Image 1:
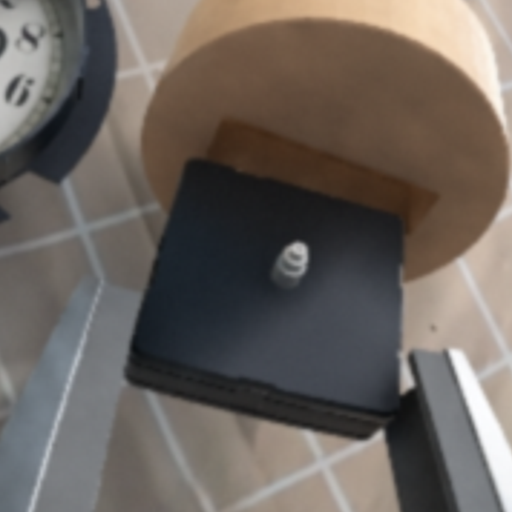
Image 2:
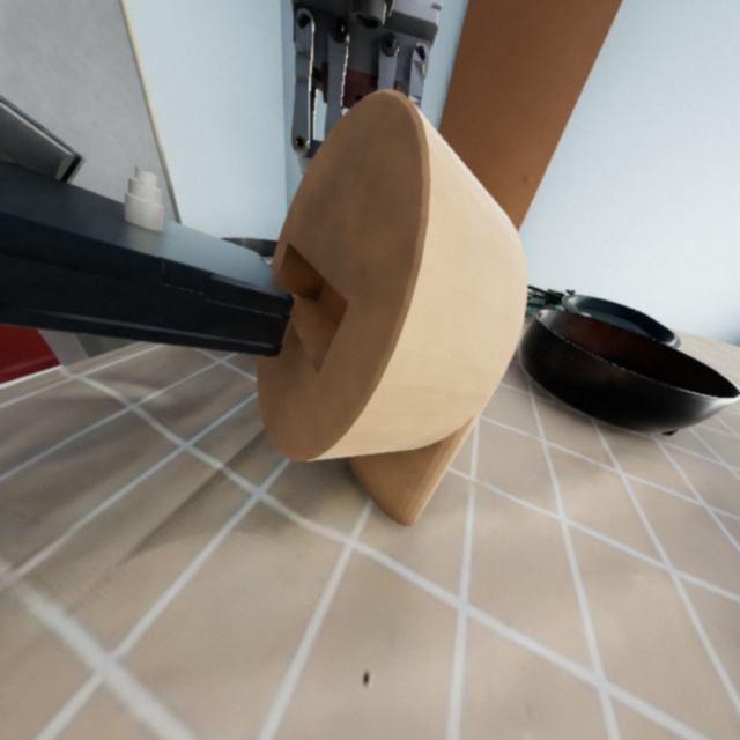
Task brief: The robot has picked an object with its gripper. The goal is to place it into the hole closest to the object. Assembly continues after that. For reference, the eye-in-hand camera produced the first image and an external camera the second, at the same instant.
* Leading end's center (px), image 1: (290, 203)
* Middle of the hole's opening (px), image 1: (322, 179)
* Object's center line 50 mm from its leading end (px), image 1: (261, 378)
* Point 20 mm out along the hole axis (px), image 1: (314, 238)
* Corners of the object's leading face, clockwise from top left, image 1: (189, 152), (404, 214), (382, 248), (179, 191)
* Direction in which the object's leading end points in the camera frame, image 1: [0.14, -0.65, 0.75]
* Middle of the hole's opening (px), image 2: (299, 292)
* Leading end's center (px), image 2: (268, 293)
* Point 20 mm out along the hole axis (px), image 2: (221, 266)
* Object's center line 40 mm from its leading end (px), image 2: (62, 237)
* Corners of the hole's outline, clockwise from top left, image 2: (288, 241), (349, 303), (317, 374), (274, 287)
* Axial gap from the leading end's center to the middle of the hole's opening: 6.9 mm
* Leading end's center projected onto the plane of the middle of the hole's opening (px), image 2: (290, 300)
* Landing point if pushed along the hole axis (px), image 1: (294, 184)
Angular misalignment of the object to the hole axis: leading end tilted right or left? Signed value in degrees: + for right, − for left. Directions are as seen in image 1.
-1
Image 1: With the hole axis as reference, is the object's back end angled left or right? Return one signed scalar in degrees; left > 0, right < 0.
-1
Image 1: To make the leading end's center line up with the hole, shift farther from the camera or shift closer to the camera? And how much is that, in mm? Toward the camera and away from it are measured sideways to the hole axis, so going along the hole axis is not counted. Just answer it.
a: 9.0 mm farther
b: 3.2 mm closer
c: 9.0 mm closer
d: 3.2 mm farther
b
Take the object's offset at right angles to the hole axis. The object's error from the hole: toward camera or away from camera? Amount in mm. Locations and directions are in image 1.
Away from camera, 3.2 mm.
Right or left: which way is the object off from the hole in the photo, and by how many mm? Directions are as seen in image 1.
Left, 6.9 mm
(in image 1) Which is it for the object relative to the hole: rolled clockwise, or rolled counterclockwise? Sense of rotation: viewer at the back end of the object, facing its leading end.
Counterclockwise
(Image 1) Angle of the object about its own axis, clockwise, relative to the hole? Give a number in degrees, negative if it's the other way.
-4
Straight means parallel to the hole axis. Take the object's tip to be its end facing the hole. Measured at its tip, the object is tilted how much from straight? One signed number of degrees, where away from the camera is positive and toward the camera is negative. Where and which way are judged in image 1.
-2°
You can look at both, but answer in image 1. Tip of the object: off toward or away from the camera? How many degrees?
Toward, 2°
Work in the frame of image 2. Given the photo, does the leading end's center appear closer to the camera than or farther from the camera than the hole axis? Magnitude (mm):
Farther, 6.9 mm
